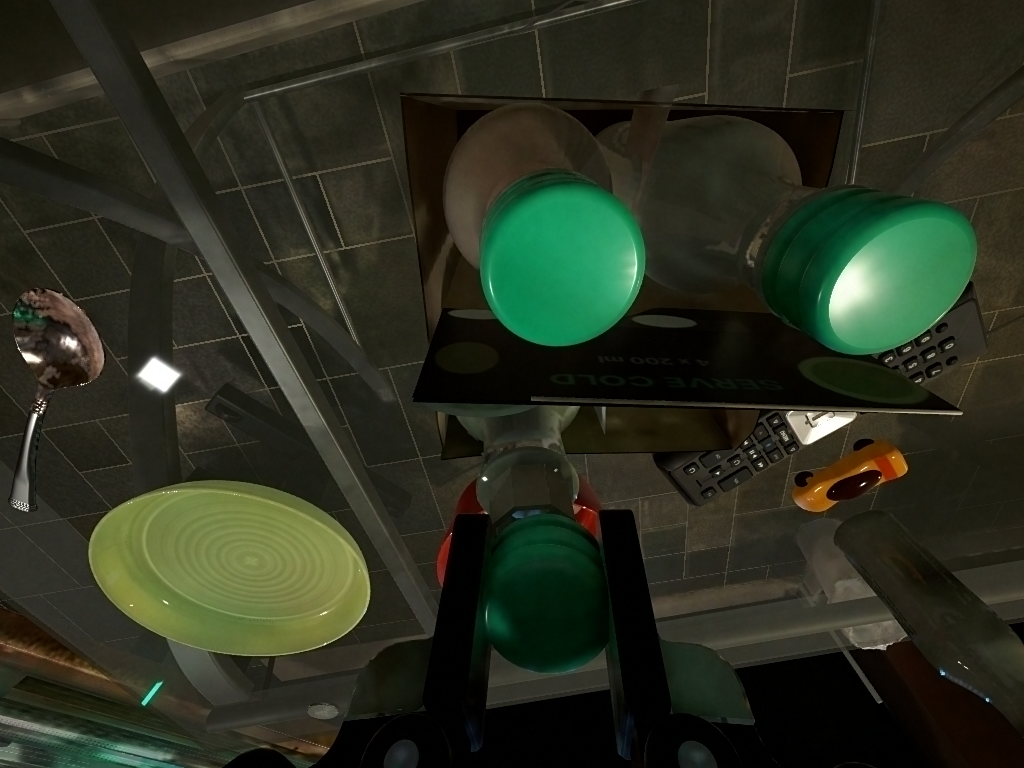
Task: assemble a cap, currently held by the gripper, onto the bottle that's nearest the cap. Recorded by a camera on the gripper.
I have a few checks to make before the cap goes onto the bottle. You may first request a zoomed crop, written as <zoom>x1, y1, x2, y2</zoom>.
<zoom>420, 470, 630, 680</zoom>
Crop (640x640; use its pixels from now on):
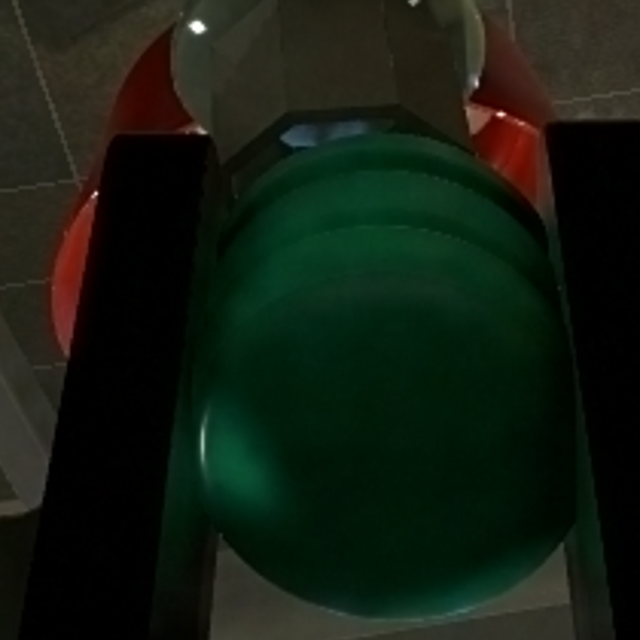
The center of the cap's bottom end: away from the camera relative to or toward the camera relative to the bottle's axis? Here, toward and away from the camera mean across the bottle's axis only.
away
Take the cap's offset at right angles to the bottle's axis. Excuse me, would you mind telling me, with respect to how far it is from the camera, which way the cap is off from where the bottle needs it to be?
Too far from the camera
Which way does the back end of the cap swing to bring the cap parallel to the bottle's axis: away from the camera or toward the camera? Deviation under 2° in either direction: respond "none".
away
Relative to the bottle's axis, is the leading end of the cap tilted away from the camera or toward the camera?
away
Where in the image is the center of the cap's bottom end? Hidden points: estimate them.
[384, 292]
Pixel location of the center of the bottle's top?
[345, 201]
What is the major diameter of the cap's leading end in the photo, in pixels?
357 px
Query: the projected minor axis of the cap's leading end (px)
316 px
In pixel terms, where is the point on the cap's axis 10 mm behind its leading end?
[386, 384]
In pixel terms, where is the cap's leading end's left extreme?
[209, 305]
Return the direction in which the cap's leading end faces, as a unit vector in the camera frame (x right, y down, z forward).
[0.07, -0.20, 0.98]
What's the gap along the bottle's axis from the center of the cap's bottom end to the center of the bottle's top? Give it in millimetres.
5 mm
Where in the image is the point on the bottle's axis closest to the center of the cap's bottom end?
[351, 259]
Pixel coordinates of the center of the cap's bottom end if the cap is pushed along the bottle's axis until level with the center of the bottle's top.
[376, 234]
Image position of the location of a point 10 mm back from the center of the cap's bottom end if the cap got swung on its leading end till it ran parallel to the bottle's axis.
[402, 421]
